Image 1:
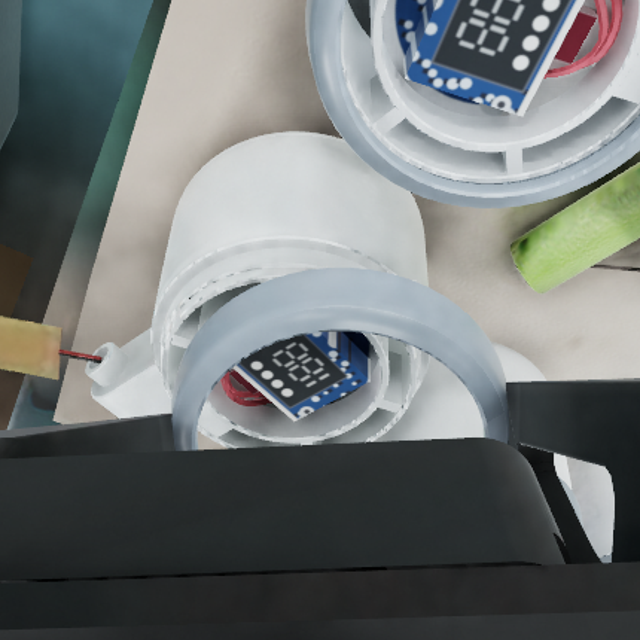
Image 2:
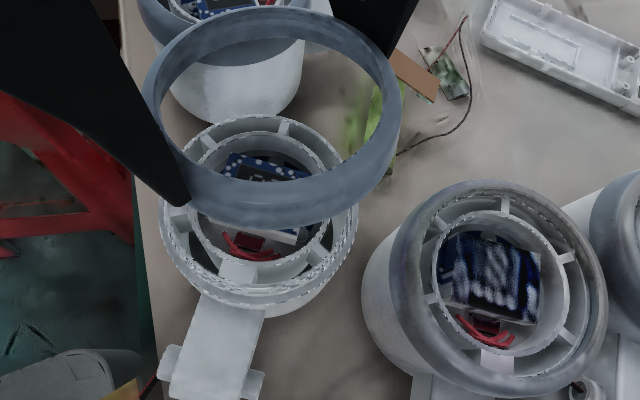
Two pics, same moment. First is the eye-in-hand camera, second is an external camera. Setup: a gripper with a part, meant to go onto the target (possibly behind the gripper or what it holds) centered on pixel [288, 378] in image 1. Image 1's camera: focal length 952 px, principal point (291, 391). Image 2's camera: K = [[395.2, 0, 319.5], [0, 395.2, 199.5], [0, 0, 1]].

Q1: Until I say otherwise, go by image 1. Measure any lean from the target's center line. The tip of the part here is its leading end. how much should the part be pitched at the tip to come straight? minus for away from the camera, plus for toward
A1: +9°

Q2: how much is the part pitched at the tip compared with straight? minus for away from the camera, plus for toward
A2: -9°

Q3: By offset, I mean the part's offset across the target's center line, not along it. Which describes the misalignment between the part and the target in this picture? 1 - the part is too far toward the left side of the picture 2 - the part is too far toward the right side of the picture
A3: 2

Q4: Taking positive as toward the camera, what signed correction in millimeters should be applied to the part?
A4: -9 mm
